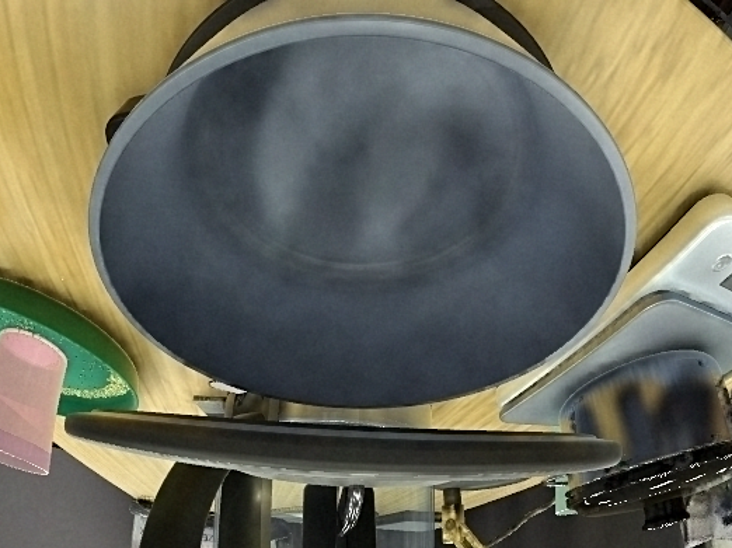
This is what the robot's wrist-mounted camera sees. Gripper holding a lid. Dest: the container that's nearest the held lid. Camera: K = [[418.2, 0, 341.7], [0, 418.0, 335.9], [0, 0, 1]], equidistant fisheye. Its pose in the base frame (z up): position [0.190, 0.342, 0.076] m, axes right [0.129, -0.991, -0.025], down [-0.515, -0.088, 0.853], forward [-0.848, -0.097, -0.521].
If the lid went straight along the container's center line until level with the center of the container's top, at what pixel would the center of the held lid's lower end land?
(345, 350)

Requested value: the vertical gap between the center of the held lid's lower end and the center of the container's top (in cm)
2.45 cm

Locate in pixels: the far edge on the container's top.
(359, 410)

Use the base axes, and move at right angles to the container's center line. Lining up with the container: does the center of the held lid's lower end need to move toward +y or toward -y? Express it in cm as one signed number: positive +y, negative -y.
-0.15

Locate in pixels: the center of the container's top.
(364, 307)

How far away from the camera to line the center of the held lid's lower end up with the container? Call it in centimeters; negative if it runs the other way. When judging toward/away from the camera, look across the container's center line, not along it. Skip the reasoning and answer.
-1.95

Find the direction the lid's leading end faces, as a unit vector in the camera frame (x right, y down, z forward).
[0.05, -0.96, 0.27]

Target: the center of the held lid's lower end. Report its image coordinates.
(342, 440)

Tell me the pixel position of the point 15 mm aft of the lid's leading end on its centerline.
(339, 503)

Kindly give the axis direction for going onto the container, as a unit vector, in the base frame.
[0.00, 0.00, -1.00]

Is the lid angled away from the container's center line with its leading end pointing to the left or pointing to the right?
right

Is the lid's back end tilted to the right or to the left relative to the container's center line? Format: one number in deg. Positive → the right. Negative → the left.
-2

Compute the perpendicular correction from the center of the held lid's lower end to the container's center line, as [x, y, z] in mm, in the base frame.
[19.9, -1.5, 0.0]

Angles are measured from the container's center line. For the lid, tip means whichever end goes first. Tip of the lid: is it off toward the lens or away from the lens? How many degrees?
Toward the lens, 15°
